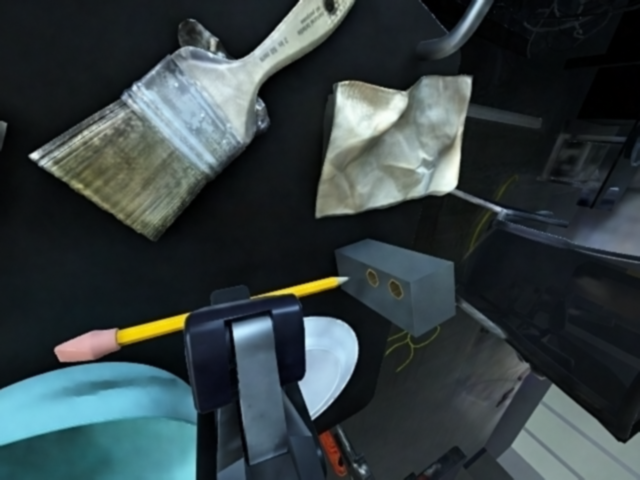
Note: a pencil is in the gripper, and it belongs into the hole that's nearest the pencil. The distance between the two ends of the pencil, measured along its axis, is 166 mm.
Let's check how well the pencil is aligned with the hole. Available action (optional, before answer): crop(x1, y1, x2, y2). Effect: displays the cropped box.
crop(310, 210, 410, 310)
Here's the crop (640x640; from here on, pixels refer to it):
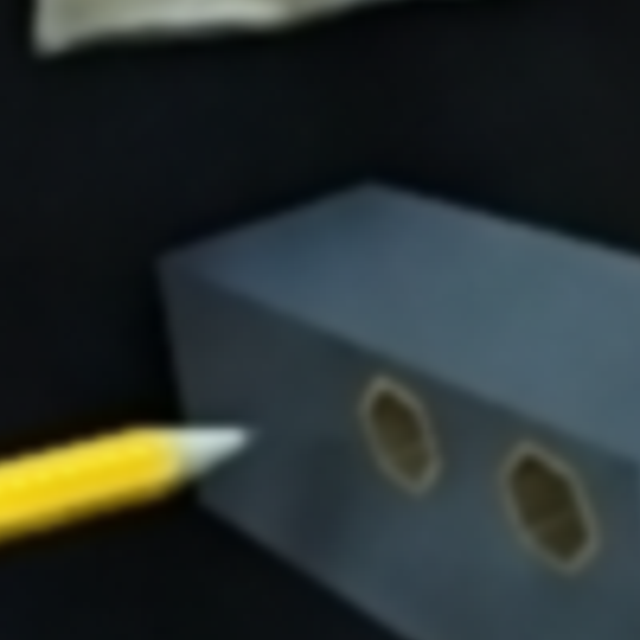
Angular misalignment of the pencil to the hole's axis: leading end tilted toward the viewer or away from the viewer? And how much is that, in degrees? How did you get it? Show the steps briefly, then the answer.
If it were straight, the pencil would be seen about 64° from end-on
It's seen about 58° from end-on
Its tail end leans 64 - 58 = 6° toward the viewer, so its leading end points away from the viewer
=> 6° away
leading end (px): [259, 433]
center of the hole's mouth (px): [399, 435]
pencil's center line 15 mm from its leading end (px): [152, 461]
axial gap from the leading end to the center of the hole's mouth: 17.8 mm
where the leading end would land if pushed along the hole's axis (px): [379, 384]
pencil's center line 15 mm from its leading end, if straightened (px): [152, 477]
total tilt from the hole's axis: 9°
